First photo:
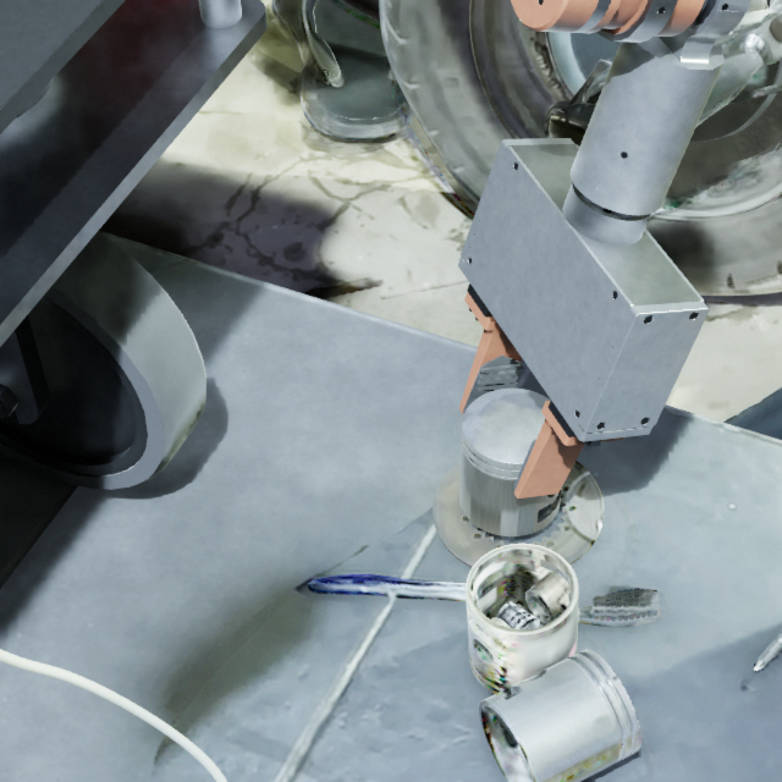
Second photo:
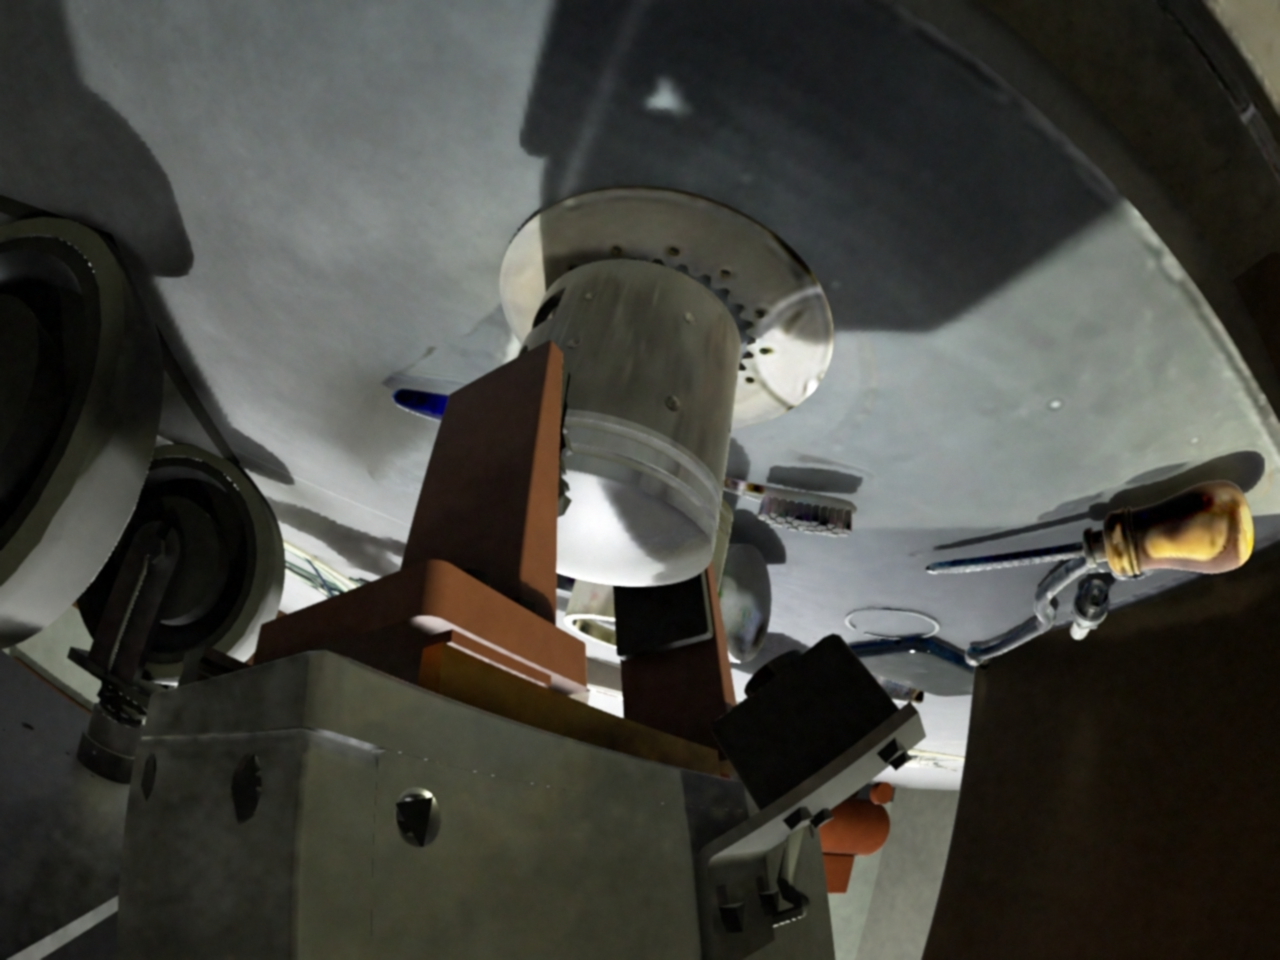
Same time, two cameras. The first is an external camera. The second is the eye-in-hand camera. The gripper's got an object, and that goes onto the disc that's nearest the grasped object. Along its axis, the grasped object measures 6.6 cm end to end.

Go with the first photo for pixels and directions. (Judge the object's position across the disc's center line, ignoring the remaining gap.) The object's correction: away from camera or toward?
Toward the camera.

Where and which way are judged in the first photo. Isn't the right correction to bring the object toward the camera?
Yes

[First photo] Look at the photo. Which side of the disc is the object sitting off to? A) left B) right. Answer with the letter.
A

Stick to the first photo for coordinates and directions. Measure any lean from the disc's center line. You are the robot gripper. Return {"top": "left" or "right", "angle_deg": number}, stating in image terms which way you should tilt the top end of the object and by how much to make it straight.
{"top": "left", "angle_deg": 3}

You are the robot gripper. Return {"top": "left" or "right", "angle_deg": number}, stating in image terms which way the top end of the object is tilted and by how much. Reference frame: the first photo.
{"top": "right", "angle_deg": 3}

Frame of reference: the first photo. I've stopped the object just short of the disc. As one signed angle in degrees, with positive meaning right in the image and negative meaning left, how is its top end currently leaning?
3°

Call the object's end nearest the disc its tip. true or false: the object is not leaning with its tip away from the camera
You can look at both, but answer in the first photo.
true

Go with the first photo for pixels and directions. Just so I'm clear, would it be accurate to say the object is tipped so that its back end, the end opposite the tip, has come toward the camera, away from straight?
No

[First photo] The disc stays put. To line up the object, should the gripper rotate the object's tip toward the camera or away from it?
Rotate the tip 2° away from the camera.
